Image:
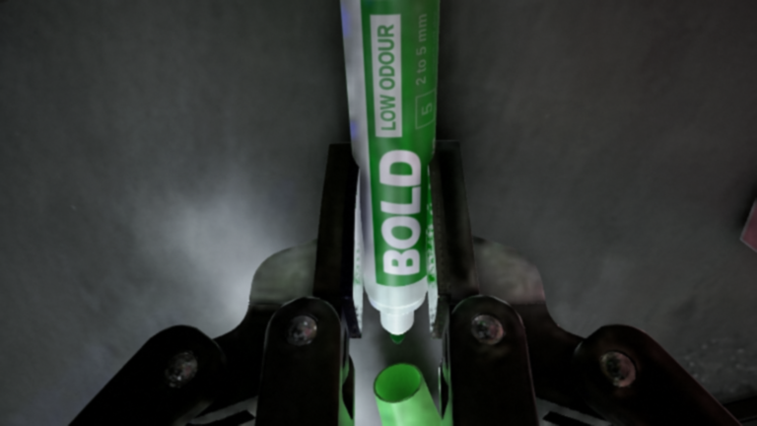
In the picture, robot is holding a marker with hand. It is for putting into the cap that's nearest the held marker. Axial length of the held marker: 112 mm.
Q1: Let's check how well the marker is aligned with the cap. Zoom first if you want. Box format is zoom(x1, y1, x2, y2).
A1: zoom(340, 230, 520, 410)
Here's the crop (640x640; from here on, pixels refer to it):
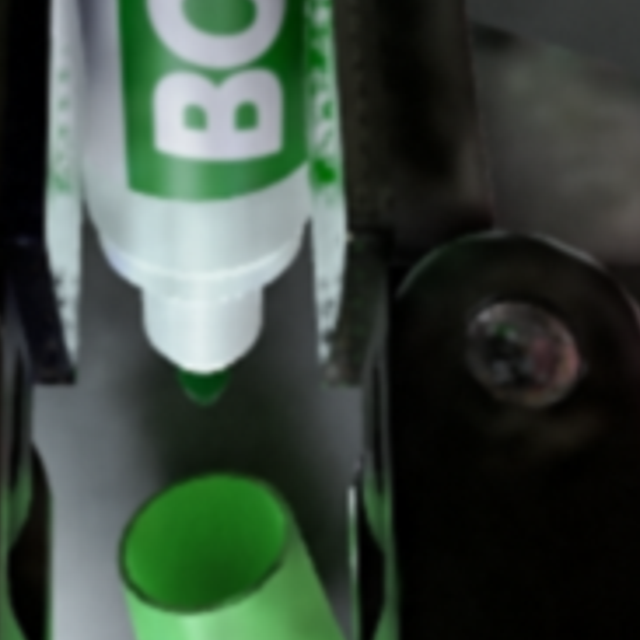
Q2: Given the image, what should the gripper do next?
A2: Tilt the marker's back end 11 degrees to the left and 10 degrees further from the camera, pivoting on its leading end. Shift the marker 3.6 mm to the left and 2.3 mm nearer to the camera. Then slide it straight in.
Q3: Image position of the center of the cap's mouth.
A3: (204, 539)
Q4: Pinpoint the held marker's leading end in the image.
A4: (204, 398)
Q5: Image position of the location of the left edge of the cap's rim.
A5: (125, 566)
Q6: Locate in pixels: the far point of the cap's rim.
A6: (186, 482)
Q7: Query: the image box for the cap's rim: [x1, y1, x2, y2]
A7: [125, 476, 284, 606]
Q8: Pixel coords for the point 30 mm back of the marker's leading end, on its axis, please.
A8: (198, 116)
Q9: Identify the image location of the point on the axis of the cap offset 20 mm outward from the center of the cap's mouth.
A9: (144, 358)
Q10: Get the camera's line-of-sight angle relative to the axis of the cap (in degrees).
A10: 45 degrees
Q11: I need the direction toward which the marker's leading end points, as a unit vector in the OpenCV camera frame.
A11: [0.04, 0.83, 0.56]
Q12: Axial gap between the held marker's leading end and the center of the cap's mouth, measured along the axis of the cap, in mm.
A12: 12.3 mm
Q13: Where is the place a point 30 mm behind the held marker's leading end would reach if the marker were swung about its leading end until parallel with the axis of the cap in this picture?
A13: (108, 96)
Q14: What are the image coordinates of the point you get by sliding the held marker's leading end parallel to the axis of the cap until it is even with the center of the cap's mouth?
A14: (238, 505)
